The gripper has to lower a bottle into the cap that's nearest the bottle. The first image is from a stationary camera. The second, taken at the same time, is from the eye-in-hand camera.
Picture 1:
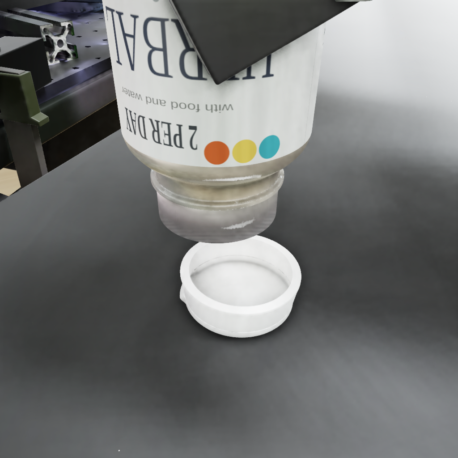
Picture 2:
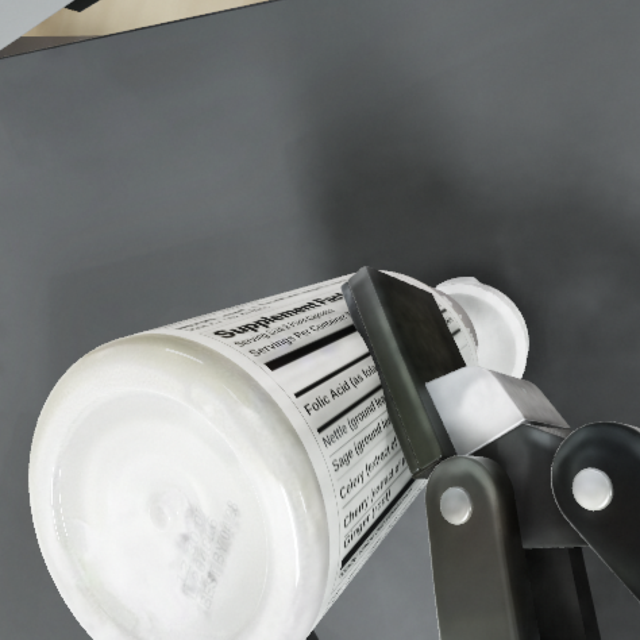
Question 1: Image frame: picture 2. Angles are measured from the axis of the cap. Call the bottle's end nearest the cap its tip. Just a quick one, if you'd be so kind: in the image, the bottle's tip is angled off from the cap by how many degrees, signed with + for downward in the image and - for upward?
+1.6°
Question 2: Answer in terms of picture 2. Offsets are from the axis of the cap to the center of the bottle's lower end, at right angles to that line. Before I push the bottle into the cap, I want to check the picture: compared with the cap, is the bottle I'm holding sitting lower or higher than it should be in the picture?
higher
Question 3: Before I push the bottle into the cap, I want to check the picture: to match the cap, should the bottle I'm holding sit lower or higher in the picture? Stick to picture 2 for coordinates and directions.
lower
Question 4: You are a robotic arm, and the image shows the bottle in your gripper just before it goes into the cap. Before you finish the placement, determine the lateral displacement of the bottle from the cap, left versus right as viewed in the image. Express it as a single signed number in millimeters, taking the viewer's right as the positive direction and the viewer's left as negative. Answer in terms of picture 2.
-5.6 mm
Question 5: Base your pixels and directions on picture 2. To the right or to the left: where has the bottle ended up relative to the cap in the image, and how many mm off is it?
To the left, 5.6 mm
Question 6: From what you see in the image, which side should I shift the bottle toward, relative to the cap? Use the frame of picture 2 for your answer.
The right
